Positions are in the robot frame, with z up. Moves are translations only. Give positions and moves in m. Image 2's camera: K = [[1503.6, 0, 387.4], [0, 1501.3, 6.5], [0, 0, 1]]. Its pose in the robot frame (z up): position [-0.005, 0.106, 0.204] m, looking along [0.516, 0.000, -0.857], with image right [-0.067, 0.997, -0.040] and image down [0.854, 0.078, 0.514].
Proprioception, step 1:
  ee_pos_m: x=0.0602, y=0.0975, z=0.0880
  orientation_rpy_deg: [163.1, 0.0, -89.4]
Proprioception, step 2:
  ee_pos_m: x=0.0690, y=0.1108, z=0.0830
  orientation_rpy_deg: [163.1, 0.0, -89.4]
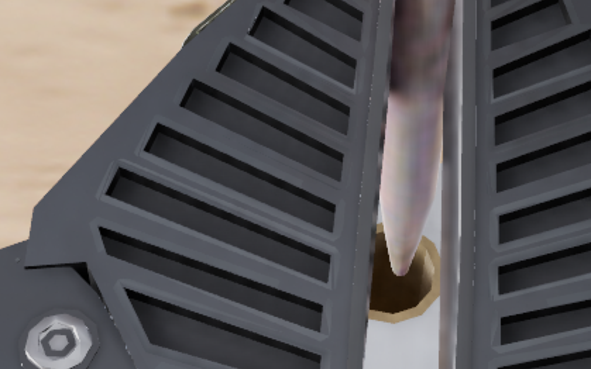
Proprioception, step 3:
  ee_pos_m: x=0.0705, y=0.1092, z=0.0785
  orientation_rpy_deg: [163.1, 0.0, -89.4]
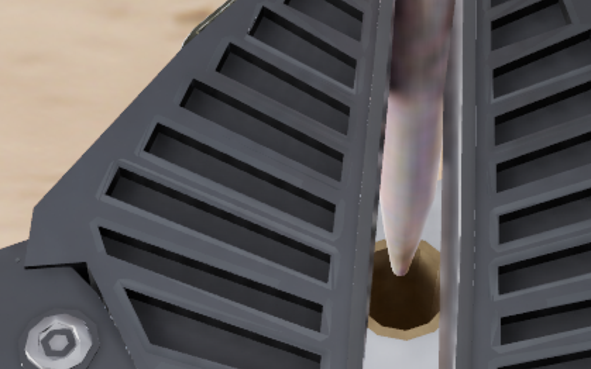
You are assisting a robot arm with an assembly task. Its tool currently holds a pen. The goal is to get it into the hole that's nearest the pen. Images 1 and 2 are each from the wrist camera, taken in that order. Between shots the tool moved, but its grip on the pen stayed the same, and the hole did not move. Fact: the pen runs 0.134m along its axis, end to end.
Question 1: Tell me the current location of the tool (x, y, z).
x=0.0705, y=0.1092, z=0.0785
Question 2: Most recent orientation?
[163.1, 0.0, -89.4]
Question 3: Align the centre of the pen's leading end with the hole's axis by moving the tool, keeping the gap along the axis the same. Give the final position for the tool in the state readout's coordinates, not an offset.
x=0.0715, y=0.1095, z=0.0807
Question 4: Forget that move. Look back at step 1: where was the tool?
x=0.0602, y=0.0975, z=0.0880
